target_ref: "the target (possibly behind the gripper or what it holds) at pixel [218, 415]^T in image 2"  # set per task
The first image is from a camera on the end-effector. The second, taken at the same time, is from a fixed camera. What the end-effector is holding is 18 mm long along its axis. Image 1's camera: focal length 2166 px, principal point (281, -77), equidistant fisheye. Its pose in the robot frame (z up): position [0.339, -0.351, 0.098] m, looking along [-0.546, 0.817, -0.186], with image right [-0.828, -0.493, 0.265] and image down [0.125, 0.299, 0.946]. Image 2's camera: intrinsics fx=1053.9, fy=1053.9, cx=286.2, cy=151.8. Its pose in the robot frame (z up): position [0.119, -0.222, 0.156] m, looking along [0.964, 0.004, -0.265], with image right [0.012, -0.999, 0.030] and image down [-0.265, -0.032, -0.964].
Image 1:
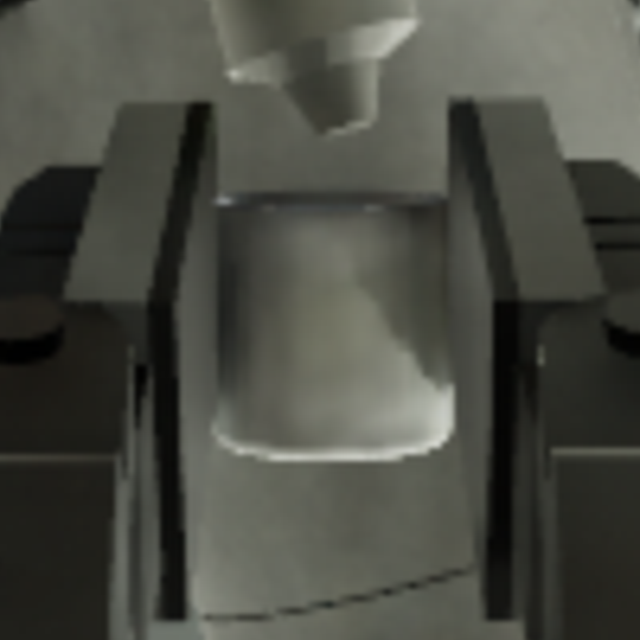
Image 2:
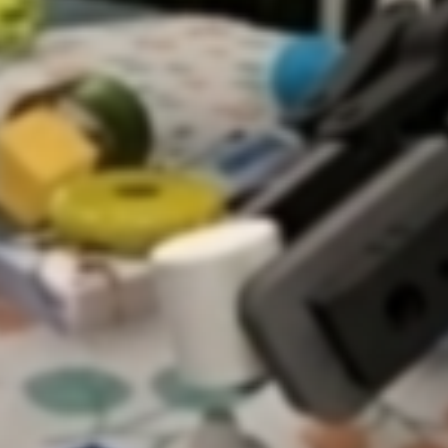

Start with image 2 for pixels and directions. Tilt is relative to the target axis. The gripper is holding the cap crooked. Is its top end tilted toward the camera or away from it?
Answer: away
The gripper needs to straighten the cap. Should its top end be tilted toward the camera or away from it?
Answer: toward
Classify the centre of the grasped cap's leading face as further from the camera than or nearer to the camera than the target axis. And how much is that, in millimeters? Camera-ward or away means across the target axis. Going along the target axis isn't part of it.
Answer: further, 4.8 mm
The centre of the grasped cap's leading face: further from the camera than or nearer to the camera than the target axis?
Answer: further
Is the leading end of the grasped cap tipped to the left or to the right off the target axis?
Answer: right
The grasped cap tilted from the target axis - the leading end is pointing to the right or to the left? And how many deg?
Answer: right, 14 deg
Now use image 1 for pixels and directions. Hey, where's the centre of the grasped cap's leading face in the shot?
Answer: (330, 198)
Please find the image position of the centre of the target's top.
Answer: (346, 129)
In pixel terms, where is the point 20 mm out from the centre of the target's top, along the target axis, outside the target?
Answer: (416, 380)
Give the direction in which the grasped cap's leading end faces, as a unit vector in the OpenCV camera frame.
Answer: [-0.01, -1.00, 0.05]
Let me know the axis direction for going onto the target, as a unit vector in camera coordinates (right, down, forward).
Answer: [-0.27, -0.95, 0.19]
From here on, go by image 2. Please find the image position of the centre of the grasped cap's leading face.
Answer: (243, 364)
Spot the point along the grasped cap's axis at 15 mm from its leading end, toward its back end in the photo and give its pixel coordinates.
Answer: (218, 260)
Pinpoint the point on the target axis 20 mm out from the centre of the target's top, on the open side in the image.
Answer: (220, 276)
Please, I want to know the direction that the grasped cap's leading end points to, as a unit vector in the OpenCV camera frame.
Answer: [0.22, 0.97, 0.11]
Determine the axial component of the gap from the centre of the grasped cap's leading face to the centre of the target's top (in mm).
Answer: 5.1 mm
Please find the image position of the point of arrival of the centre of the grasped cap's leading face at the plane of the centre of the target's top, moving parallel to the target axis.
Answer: (242, 397)
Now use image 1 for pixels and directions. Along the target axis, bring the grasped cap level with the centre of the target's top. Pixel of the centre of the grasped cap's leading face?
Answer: (312, 132)
